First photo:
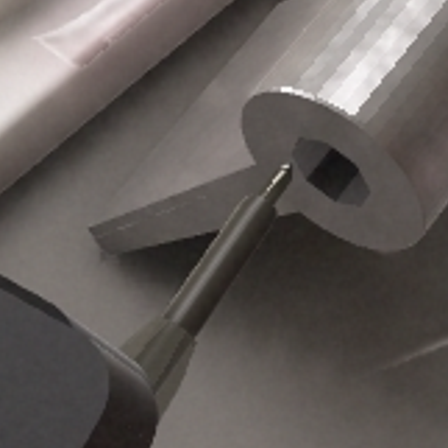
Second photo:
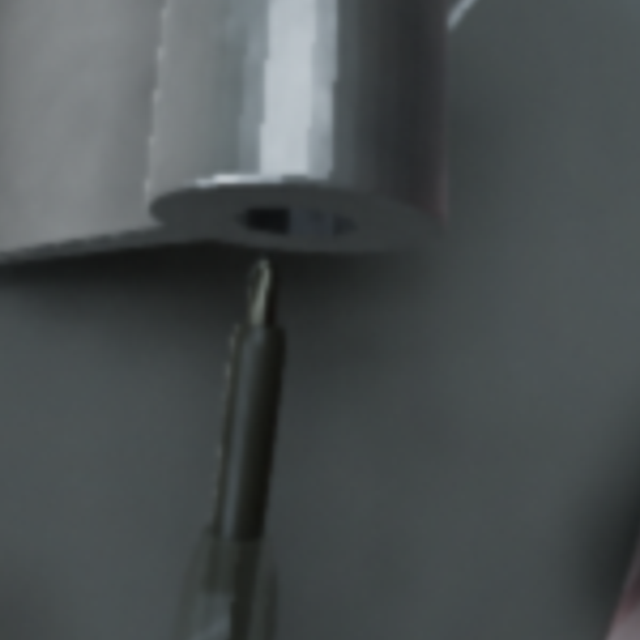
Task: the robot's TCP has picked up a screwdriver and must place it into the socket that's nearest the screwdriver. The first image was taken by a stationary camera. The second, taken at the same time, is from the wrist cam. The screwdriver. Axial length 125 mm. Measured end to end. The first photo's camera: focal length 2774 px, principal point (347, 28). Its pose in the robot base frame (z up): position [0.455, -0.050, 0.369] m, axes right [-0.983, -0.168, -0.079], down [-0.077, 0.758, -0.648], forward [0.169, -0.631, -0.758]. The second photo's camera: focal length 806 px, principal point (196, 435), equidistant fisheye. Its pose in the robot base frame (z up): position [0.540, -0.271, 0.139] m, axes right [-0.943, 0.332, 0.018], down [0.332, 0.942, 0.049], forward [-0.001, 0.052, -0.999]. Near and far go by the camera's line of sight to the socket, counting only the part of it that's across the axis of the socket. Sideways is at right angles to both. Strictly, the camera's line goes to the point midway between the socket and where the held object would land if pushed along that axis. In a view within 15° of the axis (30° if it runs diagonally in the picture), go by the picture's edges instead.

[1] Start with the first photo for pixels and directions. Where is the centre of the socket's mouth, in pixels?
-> (330, 172)

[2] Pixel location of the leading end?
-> (294, 158)

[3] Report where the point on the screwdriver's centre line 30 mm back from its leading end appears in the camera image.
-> (175, 330)

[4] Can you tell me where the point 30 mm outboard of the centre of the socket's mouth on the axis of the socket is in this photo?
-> (209, 323)

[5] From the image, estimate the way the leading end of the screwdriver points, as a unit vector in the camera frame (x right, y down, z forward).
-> [0.54, -0.77, 0.35]

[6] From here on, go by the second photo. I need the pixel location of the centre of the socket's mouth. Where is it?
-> (295, 222)

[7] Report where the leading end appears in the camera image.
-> (269, 244)

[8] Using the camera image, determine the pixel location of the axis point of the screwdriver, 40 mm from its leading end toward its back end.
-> (227, 615)

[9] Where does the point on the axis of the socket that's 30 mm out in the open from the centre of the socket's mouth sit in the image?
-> (273, 505)

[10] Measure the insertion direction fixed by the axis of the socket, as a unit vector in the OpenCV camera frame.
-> [0.08, -1.00, -0.05]

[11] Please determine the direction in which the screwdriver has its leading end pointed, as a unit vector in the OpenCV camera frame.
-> [0.10, -0.97, -0.24]

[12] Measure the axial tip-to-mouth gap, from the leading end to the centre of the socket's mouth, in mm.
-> 3.7 mm

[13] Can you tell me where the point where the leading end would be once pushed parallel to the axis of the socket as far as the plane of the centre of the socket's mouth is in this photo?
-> (271, 208)

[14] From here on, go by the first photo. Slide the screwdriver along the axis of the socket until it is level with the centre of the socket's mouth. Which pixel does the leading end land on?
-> (309, 140)

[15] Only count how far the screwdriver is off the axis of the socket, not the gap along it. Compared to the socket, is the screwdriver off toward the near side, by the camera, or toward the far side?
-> Toward the near side, 3.3 mm.

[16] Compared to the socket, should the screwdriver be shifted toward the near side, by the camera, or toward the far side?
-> Toward the far side, 3.3 mm.

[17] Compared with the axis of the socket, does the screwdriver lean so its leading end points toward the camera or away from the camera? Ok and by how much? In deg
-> toward, 10°

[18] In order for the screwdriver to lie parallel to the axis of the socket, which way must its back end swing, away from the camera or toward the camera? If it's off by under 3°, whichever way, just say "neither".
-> toward

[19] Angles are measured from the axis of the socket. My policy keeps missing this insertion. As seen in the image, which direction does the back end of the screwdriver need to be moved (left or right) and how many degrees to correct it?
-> Left, 4 degrees

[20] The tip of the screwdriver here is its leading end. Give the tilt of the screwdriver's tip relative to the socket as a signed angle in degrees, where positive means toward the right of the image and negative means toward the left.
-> -4°
